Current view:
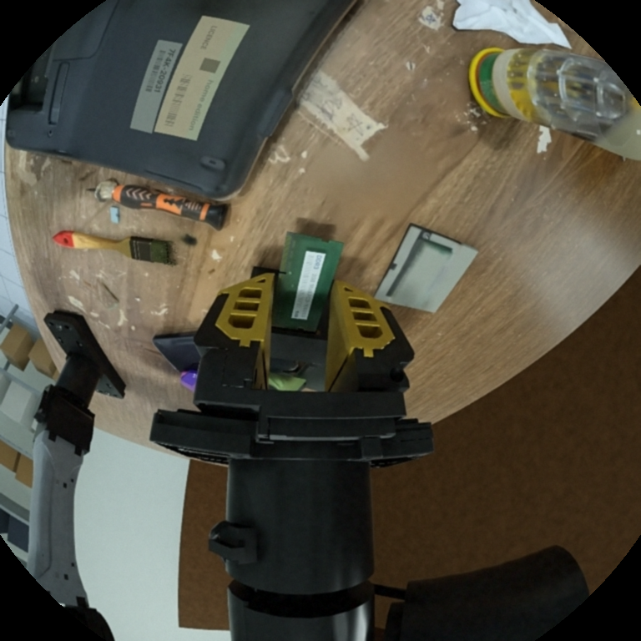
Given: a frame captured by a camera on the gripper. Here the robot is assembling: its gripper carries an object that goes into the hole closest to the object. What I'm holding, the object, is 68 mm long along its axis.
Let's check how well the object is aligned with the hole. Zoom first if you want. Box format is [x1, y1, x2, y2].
[240, 230, 380, 370]
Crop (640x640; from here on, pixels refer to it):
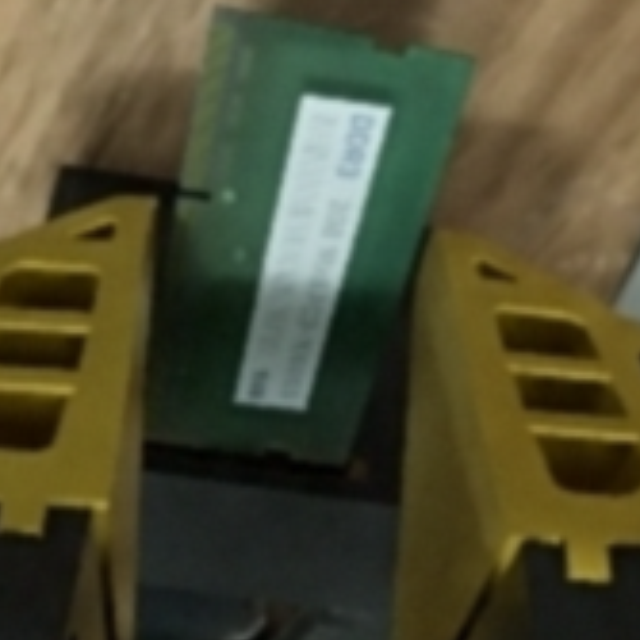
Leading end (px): (242, 450)
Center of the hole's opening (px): (241, 451)
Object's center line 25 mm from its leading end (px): (273, 321)
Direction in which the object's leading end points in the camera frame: [-0.24, 0.70, 0.67]
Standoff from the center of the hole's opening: 2.0 mm
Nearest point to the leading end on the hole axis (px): (244, 442)
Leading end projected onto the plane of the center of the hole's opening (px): (239, 459)
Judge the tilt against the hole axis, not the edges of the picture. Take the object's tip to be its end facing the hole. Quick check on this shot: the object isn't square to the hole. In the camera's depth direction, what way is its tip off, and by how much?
Toward the camera, 2°
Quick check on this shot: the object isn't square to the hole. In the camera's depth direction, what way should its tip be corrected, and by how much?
Away from the camera, 2°
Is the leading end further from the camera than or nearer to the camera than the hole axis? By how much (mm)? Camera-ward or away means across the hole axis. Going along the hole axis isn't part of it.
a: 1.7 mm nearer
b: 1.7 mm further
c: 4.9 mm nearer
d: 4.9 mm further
a
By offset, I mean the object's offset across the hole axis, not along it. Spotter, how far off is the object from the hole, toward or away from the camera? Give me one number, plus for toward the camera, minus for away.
+1.7 mm
